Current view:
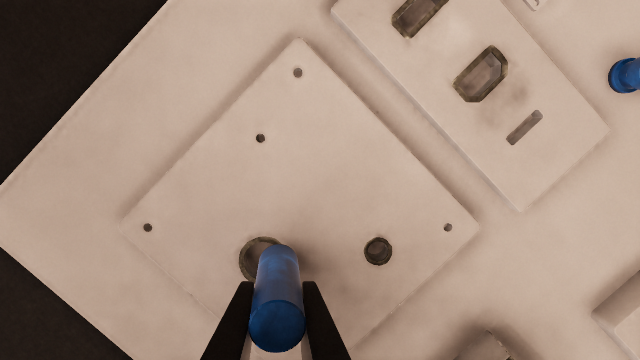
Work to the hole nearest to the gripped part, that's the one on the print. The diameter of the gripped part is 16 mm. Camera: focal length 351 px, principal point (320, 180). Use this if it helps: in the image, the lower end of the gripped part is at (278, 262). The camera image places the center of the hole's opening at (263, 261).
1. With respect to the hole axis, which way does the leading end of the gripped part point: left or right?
Left
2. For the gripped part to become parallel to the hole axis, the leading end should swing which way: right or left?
Right
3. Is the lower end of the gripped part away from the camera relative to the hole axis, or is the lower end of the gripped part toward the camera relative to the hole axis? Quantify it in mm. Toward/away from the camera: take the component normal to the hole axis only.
Toward, 3.9 mm
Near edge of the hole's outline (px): (269, 242)
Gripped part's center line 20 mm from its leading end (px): (278, 282)
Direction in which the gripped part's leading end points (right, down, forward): [-0.11, -0.14, 0.98]
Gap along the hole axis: 5.4 mm
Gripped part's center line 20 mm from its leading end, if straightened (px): (272, 282)
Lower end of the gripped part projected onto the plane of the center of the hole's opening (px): (279, 257)
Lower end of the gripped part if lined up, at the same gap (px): (261, 266)
